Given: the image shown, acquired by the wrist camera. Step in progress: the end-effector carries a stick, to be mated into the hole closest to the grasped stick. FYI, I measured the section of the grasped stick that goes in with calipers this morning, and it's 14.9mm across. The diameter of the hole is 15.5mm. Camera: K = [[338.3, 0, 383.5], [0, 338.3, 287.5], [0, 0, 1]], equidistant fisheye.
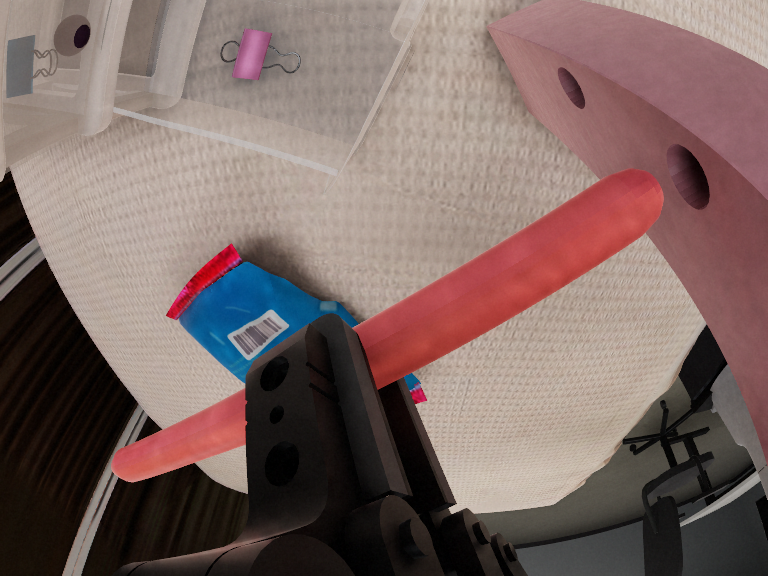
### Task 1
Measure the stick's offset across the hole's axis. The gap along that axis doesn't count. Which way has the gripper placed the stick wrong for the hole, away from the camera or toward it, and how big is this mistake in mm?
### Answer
Away from the camera, 3 mm.
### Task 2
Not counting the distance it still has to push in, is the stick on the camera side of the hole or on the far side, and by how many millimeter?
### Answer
On the far side, 3 mm.
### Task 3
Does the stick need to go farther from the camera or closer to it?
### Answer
Closer to the camera, by 3 mm.
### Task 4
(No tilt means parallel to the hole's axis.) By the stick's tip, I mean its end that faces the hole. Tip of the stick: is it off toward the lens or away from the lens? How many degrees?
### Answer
Away from the lens, 11.0°
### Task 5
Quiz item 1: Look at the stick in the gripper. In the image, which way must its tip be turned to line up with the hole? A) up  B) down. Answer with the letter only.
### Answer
B
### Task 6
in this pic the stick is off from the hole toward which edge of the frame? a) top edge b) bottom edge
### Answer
a
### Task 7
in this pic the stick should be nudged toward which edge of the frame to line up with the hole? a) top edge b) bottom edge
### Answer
b
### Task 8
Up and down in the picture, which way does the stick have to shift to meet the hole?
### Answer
Down
